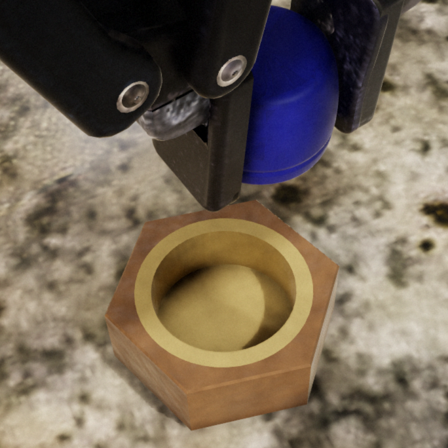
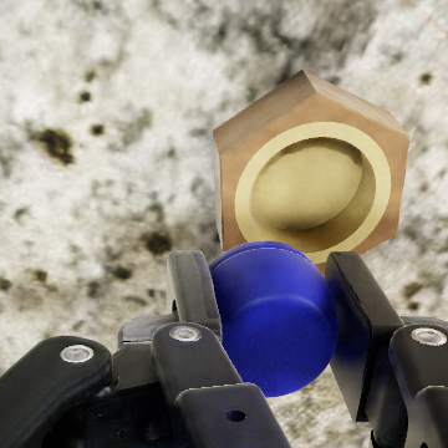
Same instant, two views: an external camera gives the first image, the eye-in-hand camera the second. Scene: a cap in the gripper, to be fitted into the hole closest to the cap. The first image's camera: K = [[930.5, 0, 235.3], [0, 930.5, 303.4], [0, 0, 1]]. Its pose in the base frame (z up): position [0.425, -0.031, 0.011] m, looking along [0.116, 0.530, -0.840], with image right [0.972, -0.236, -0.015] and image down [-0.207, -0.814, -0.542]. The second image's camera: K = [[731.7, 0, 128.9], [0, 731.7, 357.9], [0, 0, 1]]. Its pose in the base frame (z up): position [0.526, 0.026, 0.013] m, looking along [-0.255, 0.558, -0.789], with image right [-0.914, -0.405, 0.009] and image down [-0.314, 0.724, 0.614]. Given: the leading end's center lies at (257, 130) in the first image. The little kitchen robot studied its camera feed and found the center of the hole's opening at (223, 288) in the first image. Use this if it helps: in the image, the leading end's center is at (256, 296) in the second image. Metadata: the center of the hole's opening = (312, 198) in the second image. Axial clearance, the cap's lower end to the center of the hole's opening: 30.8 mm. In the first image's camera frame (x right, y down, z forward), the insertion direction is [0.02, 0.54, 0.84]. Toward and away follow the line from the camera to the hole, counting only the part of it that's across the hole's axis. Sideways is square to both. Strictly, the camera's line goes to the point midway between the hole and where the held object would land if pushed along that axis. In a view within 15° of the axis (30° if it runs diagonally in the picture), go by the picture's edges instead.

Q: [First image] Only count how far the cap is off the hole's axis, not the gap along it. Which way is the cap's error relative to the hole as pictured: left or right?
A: Right
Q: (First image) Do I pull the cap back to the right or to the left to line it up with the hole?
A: left
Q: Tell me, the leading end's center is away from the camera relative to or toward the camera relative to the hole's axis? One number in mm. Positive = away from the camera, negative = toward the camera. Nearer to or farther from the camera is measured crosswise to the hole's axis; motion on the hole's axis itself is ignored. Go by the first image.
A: +19
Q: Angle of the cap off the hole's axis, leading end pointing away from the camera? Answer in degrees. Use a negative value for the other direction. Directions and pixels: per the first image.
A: +4
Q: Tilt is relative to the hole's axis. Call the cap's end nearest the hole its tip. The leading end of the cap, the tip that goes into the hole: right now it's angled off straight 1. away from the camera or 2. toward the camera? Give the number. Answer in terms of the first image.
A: 1
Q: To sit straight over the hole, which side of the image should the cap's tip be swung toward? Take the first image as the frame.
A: Right
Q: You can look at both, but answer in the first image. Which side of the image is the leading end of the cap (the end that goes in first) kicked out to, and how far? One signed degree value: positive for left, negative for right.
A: 3°
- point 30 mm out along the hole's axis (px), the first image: (219, 205)
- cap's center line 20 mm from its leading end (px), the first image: (263, 62)
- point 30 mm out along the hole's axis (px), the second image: (339, 256)
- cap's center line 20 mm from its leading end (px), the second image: (271, 341)
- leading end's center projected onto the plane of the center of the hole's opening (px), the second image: (240, 234)
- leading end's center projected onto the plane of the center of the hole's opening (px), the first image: (257, 221)
